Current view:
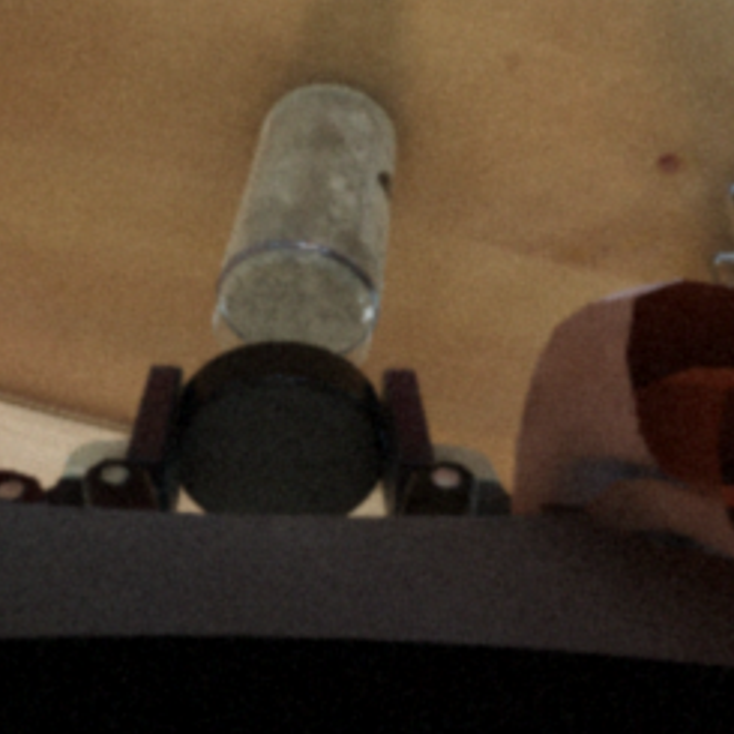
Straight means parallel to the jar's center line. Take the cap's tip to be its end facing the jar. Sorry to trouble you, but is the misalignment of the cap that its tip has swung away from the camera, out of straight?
Yes

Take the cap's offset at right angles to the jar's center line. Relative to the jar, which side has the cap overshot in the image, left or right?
Right

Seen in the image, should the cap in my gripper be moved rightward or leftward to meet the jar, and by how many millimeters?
Leftward, 1.2 mm

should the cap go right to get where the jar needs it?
no

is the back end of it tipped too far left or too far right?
right

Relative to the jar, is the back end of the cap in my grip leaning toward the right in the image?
Yes

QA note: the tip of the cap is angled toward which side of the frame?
Left

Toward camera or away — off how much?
13.1 mm toward the camera.
